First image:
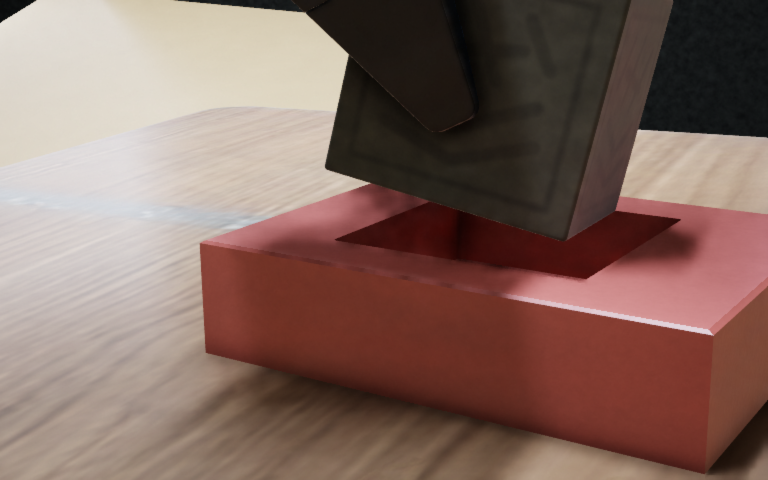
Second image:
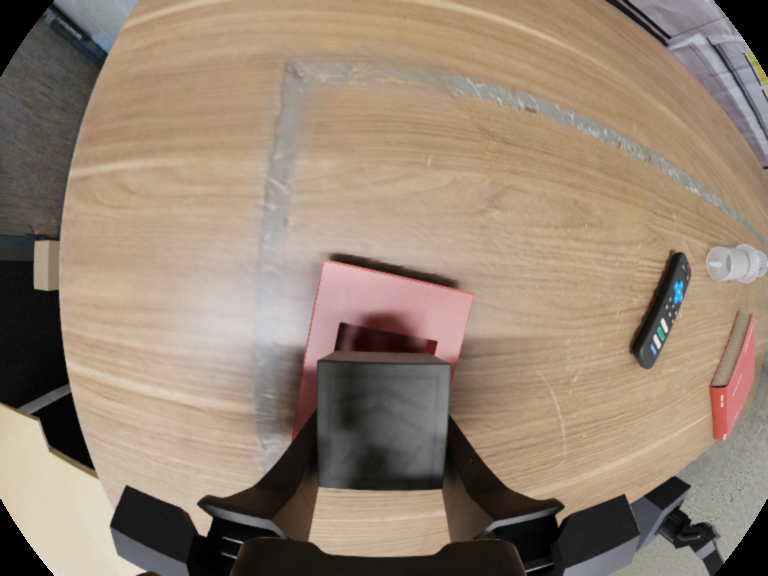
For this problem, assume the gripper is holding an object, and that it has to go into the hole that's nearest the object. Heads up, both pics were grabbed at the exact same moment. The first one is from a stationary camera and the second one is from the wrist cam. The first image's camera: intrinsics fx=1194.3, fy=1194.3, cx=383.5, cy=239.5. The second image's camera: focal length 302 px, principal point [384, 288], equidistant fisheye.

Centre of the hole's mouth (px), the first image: [511, 229]
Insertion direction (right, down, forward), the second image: [-0.12, -0.07, 0.99]
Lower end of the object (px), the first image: [476, 192]
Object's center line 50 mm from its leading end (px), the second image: [382, 430]
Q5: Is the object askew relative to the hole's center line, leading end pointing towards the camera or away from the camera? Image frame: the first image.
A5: Towards
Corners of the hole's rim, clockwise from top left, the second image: [339, 321], [438, 340], [412, 432], [320, 418]
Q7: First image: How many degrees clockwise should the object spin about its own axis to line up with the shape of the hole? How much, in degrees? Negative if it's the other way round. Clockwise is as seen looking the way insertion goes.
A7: 10
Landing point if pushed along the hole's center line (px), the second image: [379, 395]
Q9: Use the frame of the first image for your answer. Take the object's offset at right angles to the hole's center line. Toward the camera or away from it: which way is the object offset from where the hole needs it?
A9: Away
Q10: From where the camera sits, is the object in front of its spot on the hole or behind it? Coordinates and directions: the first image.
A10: behind
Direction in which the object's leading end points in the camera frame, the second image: [-0.02, 0.14, 0.99]
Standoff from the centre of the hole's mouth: 8.4 mm
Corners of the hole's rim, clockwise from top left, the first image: [332, 239], [458, 190], [682, 219], [583, 281]
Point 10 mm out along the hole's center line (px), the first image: [512, 187]
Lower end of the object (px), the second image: [381, 401]
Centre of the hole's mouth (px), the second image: [378, 382]
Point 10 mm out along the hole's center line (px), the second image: [380, 389]
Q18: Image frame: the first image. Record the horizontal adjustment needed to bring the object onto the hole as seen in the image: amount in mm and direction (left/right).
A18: 8.1 mm right
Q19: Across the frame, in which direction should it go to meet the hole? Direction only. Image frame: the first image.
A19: right
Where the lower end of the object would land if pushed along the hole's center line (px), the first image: [476, 227]
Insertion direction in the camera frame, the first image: [0.01, 0.96, 0.27]
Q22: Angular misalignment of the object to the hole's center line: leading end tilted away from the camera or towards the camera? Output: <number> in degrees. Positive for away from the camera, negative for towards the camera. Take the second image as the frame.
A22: 13
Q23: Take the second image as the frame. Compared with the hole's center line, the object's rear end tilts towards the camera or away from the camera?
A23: Towards
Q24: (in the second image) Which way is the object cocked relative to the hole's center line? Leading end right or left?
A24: Right
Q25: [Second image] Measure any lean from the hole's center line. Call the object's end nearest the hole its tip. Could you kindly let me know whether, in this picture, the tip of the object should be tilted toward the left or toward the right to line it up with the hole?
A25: The tip should be tilted toward the left.
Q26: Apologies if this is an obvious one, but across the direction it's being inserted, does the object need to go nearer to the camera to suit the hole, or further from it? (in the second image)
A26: nearer
